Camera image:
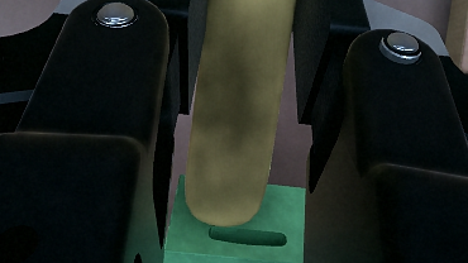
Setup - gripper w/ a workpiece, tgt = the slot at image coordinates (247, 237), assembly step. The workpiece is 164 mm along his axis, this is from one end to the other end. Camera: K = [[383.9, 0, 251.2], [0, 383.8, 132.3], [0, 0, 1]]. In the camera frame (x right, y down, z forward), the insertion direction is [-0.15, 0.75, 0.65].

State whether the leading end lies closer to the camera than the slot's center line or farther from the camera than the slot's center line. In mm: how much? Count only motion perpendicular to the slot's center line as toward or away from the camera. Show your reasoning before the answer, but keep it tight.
Leading end at (220, 224), slot at (247, 237)
Gap along the axis ≈ 0.9 mm
Pushed straight in, it lands at (219, 225)
Its miss has a component of 5.3 px farther from the camera
Scale that way ≈ 2.61 px/mm
Offset = 5.3 / 2.61 = 2.0 mm
Final answer: 2.0 mm farther
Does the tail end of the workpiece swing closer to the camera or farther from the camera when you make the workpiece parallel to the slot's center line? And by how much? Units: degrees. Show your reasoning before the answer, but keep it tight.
If it were straight, the workpiece would be seen about 36° from end-on
It's seen about 42° from end-on
Its tail end leans 42 - 36 = 6° farther from the camera, so its leading end points closer to the camera
Final answer: 6 degrees closer
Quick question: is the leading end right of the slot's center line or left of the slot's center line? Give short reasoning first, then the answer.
Leading end at (220, 224), slot at (247, 237)
Gap along the axis ≈ 0.9 mm
Pushed straight in, it lands at (219, 225)
Its miss has a component of 29.7 px left
Scale that way ≈ 3.09 px/mm
Offset = 29.7 / 3.09 = 9.6 mm
Final answer: left
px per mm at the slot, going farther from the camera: 2.6
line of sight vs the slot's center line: 35 degrees
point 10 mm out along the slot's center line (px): (252, 218)
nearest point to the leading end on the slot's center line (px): (248, 235)
